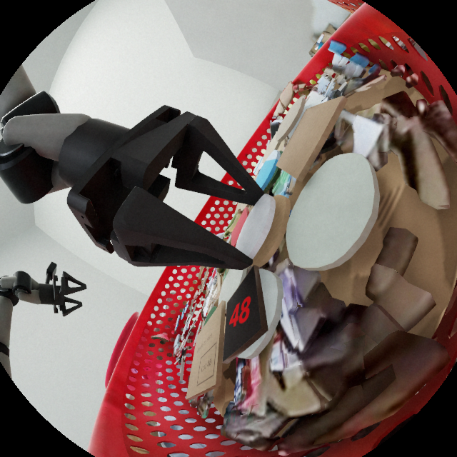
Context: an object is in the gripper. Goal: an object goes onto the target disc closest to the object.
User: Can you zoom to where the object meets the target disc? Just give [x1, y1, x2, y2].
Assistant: [160, 150, 330, 320]
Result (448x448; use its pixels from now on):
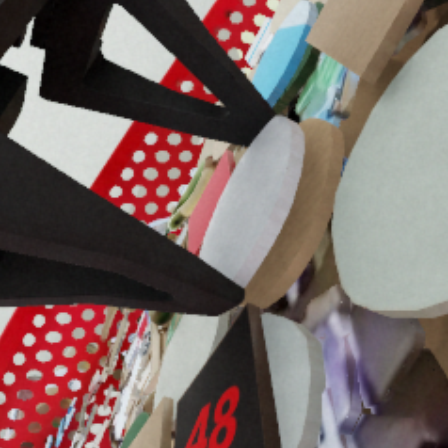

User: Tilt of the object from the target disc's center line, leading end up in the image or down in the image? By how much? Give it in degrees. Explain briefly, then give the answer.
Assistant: Leading end at (252, 209)
10 mm back along its center line: (219, 194)
If it were straight, that would be at (219, 194)
The difference has a component of 0.3 px up in the image
At about 3.75 px/mm, that's 0.3 / 3.75 = 0.1 mm
Its tail end leans asin(0.1 / 10) = 1° that way, so its leading end points down in the image
Final answer: Down, 1°
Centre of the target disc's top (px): (273, 210)
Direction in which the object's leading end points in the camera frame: [0.90, 0.41, 0.15]
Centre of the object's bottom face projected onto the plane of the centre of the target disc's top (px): (272, 218)
